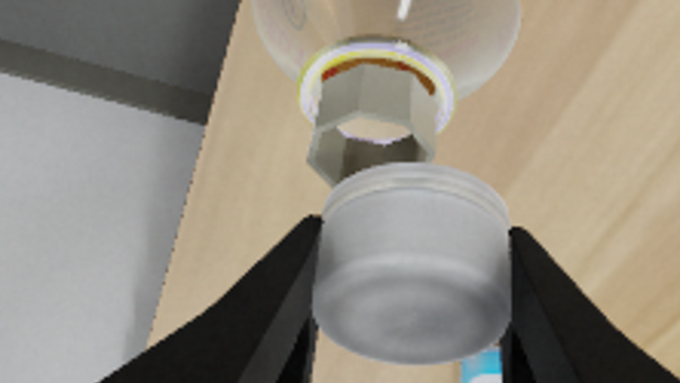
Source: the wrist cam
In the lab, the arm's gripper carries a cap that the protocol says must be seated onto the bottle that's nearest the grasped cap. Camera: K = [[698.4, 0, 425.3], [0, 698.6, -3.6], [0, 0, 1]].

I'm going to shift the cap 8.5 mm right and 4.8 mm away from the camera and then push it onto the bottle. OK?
No. That move goes the wrong way. Shift the cap 8.5 mm left and 4.8 mm away from the camera. Then guide it straight on.
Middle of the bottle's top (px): x=370, y=157
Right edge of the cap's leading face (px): x=509, y=230
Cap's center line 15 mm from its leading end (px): x=411, y=314
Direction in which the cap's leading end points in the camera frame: [0.03, -0.60, 0.80]
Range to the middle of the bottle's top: 13.1 cm
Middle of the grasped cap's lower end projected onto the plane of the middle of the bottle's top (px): x=418, y=142
